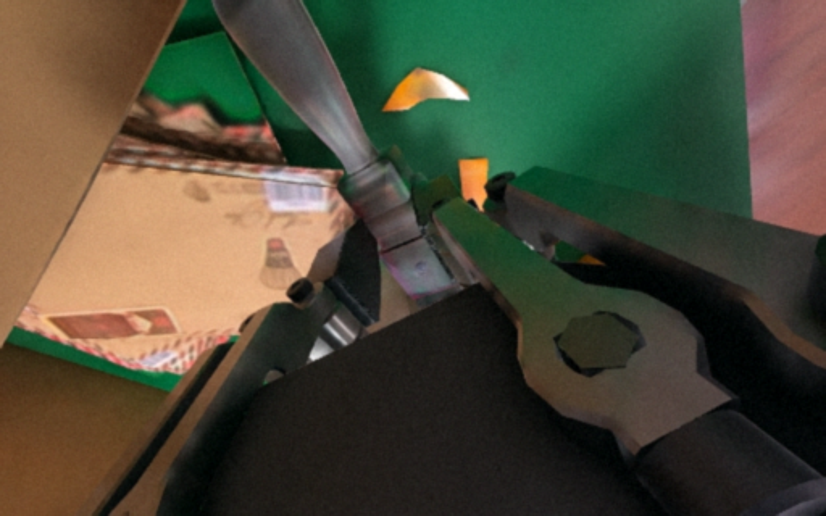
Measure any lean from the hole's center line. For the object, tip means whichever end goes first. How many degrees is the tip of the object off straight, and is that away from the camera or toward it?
3°, toward the camera

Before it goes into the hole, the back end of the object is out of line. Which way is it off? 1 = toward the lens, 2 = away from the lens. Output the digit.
2

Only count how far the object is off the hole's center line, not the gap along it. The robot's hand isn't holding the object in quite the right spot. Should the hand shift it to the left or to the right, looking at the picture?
It should shift it to the right.

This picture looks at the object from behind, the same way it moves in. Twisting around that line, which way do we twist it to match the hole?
Counterclockwise.

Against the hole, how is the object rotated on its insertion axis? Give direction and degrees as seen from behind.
Clockwise 15°

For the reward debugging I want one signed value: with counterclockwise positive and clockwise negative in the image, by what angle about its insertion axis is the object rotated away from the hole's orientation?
-15°

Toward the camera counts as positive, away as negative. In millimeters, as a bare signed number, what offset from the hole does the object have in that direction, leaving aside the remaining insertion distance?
2.2

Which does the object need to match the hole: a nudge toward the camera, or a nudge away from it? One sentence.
It needs a nudge away from the camera.

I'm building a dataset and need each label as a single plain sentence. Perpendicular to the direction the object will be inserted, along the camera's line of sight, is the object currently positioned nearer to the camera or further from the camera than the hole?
It is positioned nearer to the camera.

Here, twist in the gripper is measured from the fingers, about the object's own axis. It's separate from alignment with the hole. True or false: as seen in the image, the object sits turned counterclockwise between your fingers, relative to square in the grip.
False

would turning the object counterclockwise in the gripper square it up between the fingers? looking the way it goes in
yes
